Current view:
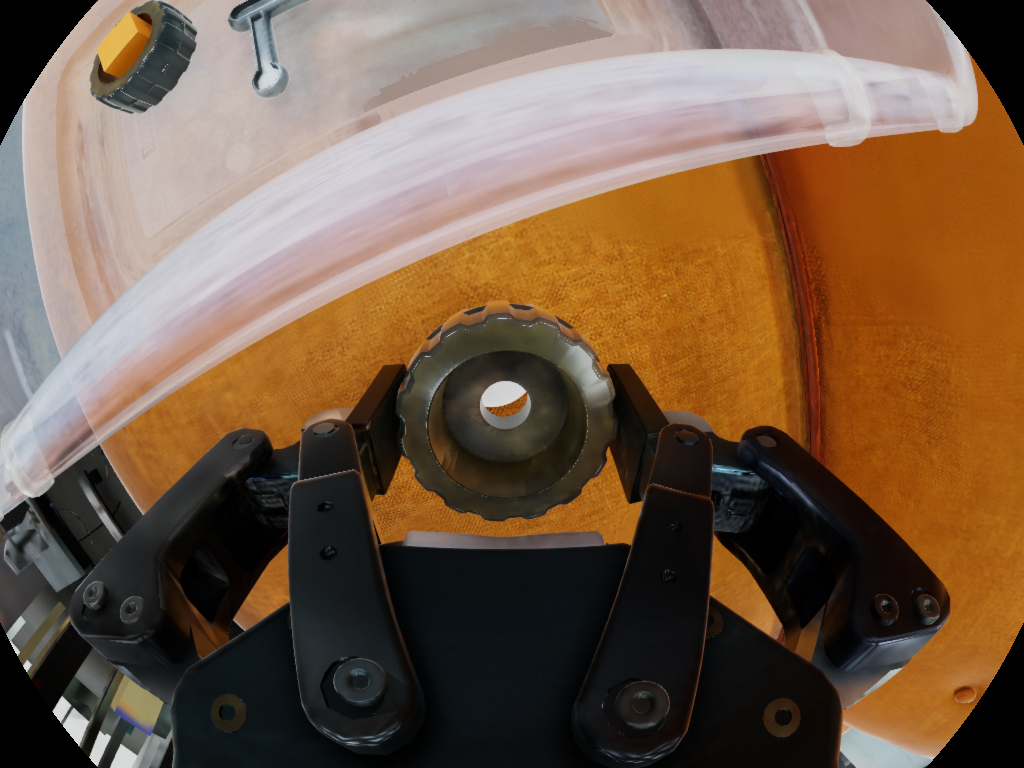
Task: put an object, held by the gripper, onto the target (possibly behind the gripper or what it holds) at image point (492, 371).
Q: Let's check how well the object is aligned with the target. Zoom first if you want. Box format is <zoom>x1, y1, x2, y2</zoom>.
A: <zoom>310, 230, 610, 530</zoom>
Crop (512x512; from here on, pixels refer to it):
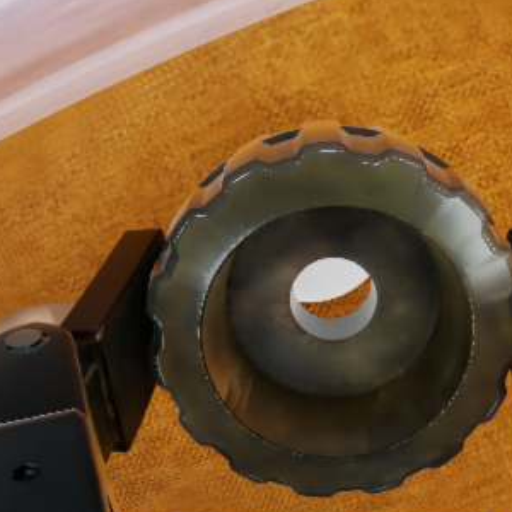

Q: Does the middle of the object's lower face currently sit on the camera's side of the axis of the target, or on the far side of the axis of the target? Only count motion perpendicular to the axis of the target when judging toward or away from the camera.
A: Far side

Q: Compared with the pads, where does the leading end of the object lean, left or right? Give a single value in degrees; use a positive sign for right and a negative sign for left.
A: -3

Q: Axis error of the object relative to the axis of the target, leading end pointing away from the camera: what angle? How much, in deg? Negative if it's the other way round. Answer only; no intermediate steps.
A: +3

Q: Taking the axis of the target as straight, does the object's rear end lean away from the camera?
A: No

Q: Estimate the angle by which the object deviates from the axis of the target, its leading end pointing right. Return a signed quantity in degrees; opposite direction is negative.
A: +1

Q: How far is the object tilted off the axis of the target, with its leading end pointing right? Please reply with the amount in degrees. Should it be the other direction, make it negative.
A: +1

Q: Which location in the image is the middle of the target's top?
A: (311, 241)

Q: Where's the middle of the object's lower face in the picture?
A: (331, 280)

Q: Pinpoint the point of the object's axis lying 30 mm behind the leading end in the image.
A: (337, 337)

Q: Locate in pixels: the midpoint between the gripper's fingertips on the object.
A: (337, 264)

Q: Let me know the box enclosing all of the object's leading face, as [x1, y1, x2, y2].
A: [175, 119, 487, 419]

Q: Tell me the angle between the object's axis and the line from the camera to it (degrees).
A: 17 degrees

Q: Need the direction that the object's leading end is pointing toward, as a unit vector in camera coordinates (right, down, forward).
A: [-0.05, -0.26, 0.96]

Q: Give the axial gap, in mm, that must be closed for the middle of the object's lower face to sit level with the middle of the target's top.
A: 3 mm

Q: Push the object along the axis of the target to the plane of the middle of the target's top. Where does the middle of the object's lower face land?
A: (330, 275)
